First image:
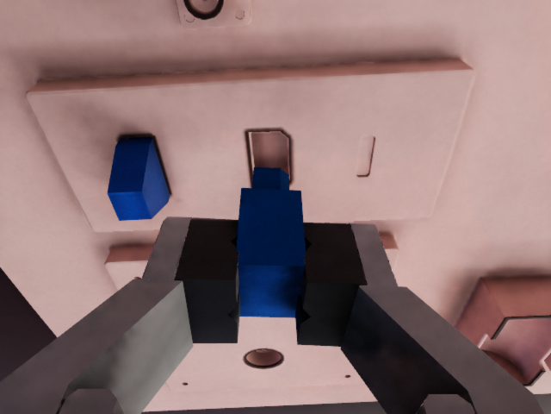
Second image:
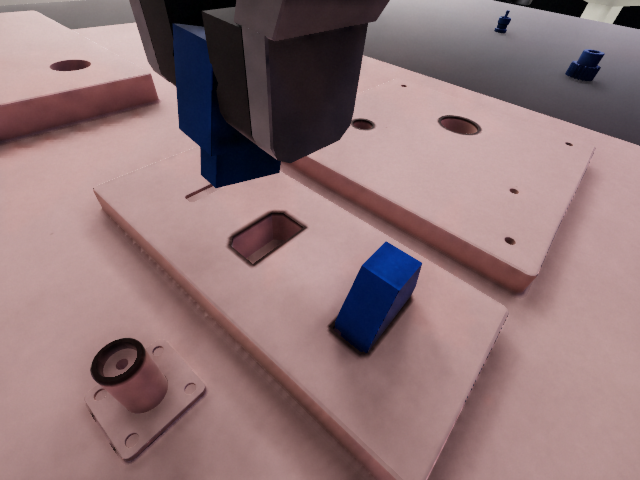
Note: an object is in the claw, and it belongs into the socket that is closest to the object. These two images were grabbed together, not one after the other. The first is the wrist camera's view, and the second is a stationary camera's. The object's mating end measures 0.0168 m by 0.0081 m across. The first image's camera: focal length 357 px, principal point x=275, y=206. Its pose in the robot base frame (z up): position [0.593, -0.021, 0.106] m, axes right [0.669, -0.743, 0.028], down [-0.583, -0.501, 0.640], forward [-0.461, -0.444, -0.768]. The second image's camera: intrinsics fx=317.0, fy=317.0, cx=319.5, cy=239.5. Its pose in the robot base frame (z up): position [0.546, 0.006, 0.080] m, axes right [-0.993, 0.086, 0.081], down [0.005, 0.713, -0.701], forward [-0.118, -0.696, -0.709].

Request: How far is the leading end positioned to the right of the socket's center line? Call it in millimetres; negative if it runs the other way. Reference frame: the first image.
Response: 0
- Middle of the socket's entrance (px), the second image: x=266, y=233
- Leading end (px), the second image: x=239, y=171
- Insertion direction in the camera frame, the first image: [-0.03, -0.64, 0.77]
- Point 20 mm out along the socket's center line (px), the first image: x=271, y=204
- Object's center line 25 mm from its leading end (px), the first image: x=268, y=291
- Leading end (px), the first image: x=270, y=193

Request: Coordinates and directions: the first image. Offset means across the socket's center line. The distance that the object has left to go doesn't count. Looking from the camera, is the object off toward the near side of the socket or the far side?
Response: Near side

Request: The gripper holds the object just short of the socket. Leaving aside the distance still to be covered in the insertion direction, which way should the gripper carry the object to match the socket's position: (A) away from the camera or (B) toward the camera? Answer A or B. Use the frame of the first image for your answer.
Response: A

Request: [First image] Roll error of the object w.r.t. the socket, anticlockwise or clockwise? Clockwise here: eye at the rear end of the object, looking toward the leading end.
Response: Clockwise

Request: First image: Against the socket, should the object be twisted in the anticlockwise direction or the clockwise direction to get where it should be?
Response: anticlockwise
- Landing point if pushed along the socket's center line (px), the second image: x=248, y=245

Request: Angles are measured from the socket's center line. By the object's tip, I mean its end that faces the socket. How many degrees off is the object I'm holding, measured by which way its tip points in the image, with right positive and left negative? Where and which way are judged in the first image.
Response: 2°

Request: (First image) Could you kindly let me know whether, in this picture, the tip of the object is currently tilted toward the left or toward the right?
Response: The tip is tilted toward the right.

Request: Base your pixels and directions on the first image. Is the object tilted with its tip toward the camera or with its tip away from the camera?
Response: It's tilted 10° with its tip toward the camera.

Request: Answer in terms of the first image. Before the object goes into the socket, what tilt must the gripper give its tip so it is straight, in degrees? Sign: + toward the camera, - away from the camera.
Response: -10°
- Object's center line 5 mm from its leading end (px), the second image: x=241, y=150
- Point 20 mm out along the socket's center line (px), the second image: x=262, y=175
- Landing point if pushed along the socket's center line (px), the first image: x=269, y=142
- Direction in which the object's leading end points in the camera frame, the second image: [-0.22, 0.76, 0.61]
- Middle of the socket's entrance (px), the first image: x=270, y=161

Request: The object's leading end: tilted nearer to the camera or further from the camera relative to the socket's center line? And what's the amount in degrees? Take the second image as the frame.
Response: Nearer, 5°
